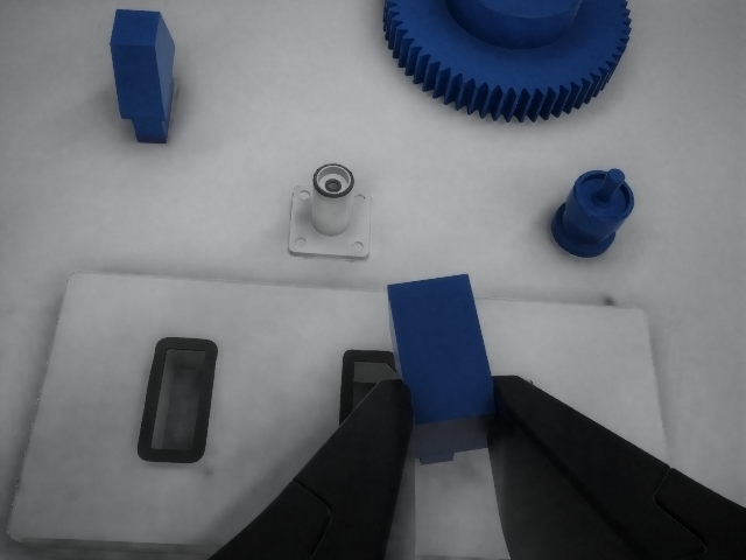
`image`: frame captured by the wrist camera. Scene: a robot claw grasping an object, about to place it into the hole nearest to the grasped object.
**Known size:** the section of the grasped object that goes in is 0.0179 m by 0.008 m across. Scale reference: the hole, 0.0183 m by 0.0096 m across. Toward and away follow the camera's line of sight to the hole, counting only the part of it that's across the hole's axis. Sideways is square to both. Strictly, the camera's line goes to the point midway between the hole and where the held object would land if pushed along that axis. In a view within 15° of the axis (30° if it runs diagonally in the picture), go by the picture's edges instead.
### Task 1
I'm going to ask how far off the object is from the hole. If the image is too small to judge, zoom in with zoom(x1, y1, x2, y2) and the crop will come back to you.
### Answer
zoom(260, 260, 560, 560)
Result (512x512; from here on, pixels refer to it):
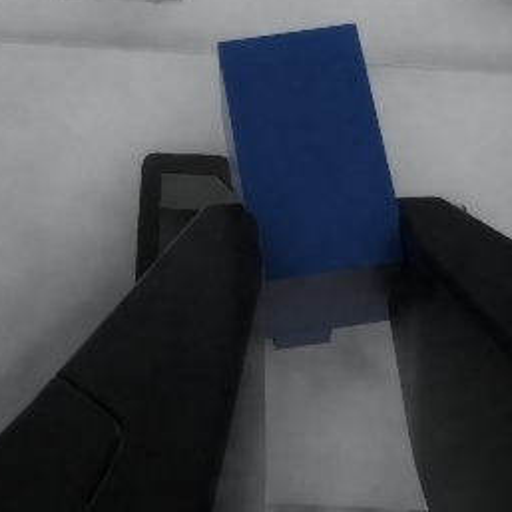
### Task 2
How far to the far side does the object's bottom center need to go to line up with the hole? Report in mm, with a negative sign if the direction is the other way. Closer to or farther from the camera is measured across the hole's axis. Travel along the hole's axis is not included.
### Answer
1.2
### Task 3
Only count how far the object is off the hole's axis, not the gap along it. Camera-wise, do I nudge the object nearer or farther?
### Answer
farther
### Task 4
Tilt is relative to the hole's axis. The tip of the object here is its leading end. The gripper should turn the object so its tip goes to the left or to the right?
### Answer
So the tip goes to the left.
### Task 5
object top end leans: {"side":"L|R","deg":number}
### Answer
{"side":"L","deg":7}
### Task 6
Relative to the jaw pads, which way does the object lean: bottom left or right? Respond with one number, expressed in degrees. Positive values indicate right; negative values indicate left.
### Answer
1
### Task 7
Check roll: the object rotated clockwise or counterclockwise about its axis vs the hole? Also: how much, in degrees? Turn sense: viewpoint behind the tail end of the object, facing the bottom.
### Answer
Counterclockwise, 8 degrees
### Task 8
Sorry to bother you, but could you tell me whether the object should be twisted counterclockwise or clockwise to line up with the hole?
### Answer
Clockwise
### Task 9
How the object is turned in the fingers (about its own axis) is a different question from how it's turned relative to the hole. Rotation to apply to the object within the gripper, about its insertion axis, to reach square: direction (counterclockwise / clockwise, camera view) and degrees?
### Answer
clockwise, 6°
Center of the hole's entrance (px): (202, 252)
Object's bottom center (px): (299, 255)
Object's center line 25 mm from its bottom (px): (309, 157)
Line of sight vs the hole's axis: 19 degrees
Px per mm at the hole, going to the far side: 8.8
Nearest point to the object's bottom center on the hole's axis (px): (215, 209)
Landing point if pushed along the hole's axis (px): (280, 295)
